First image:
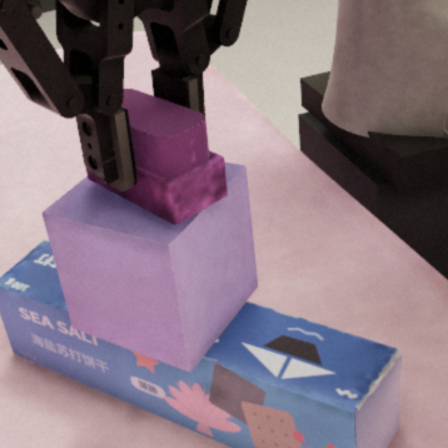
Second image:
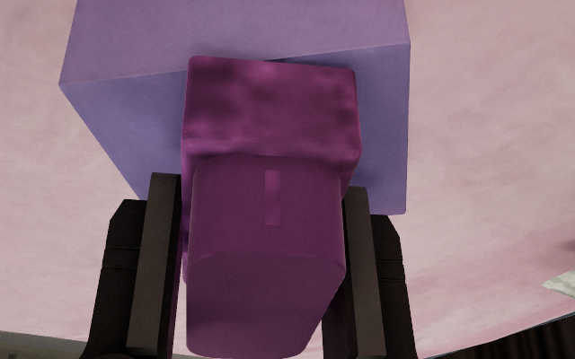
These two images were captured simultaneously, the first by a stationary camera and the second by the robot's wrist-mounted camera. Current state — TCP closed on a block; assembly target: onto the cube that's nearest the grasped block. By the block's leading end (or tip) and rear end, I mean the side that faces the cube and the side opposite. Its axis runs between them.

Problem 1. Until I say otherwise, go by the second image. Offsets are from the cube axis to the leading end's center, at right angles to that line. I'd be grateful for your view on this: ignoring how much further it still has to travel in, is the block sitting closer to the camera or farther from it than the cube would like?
closer
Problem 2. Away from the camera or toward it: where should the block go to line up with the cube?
Away from it
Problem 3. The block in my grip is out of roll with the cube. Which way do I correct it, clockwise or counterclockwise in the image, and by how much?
Counterclockwise, by 16.7°.
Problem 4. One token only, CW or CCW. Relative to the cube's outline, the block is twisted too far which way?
CW
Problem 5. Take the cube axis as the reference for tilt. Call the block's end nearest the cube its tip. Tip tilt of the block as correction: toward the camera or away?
As correction, the tip should be tilted 1.6° toward the camera.
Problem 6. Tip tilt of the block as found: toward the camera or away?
As found, the tip is tilted 1.6° away from the camera.
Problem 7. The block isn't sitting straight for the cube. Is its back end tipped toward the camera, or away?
Toward
